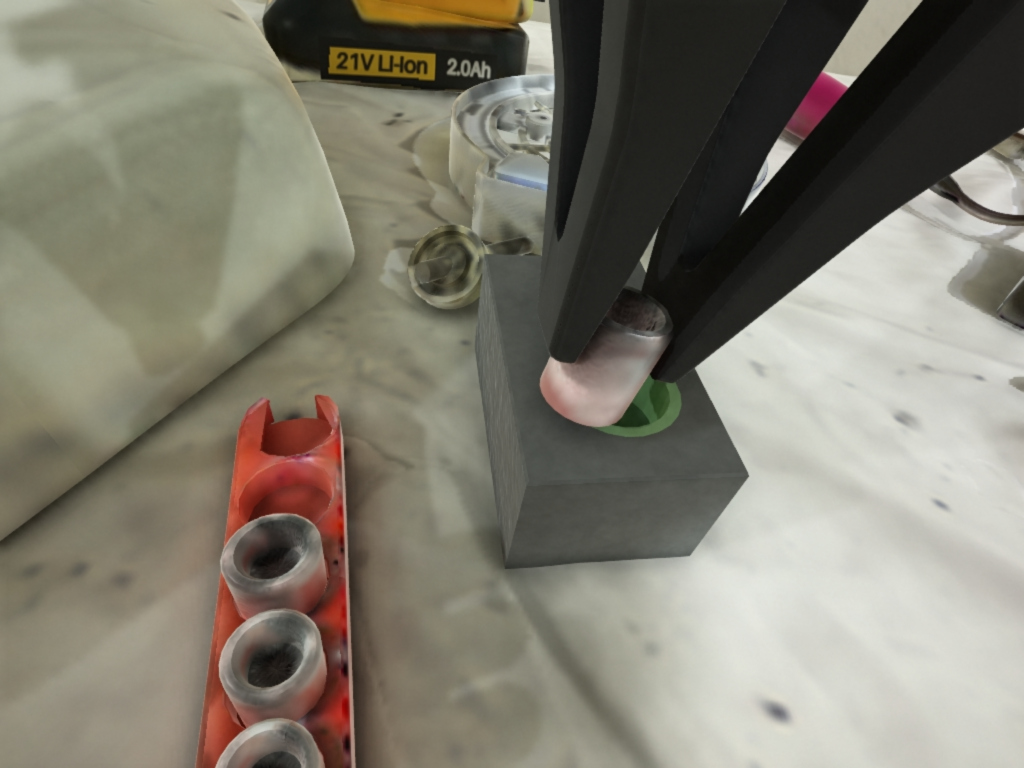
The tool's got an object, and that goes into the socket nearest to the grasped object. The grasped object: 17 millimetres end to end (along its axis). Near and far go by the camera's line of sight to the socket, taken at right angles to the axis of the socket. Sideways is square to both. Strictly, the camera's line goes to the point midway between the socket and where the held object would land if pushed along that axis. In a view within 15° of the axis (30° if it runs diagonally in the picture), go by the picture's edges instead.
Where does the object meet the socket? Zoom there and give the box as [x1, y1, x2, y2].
[370, 300, 710, 640]
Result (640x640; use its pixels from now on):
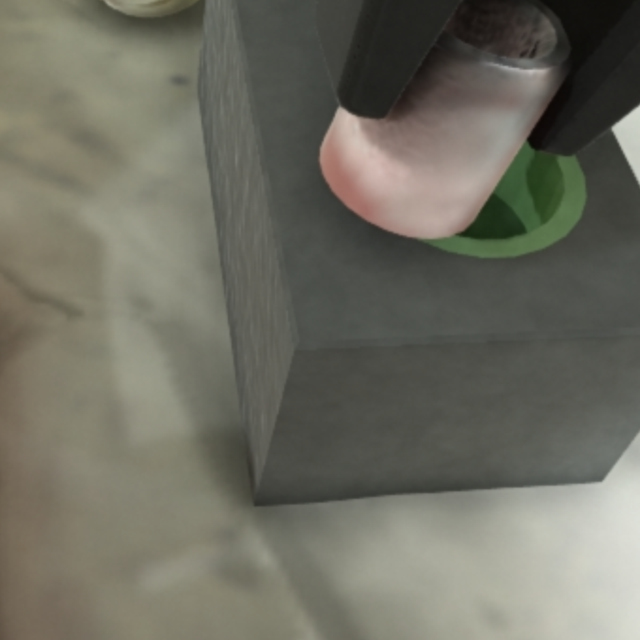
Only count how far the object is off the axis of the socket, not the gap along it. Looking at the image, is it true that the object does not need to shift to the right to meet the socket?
No
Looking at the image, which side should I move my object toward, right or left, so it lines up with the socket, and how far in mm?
Right, 5.2 mm
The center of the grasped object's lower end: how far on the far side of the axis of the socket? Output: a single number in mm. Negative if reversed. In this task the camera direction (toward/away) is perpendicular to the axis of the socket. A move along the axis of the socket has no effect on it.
-11.2
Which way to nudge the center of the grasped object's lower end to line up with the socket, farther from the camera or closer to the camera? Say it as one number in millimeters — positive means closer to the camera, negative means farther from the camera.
-11.2
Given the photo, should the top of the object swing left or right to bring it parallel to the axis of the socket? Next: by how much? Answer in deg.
left, 8°
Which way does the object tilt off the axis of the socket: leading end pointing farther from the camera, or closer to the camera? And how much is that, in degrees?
closer, 7°
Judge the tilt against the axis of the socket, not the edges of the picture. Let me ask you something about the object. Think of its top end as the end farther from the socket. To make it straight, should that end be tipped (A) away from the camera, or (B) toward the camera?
B
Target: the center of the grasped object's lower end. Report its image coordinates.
[399, 177]
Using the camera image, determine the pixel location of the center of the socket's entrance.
[468, 166]
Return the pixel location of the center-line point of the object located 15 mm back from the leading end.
[475, 33]
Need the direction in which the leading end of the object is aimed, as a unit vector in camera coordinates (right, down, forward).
[-0.29, 0.72, 0.63]
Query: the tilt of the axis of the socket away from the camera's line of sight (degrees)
47°
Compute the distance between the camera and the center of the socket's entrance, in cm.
10.0 cm
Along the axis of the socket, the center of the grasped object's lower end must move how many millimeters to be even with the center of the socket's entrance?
6.7 mm
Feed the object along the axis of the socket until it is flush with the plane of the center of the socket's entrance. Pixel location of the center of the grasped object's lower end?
[383, 229]
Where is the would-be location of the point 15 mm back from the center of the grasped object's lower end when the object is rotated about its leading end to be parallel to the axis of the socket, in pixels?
[445, 35]
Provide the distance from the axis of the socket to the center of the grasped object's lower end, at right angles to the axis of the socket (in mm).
12.4 mm
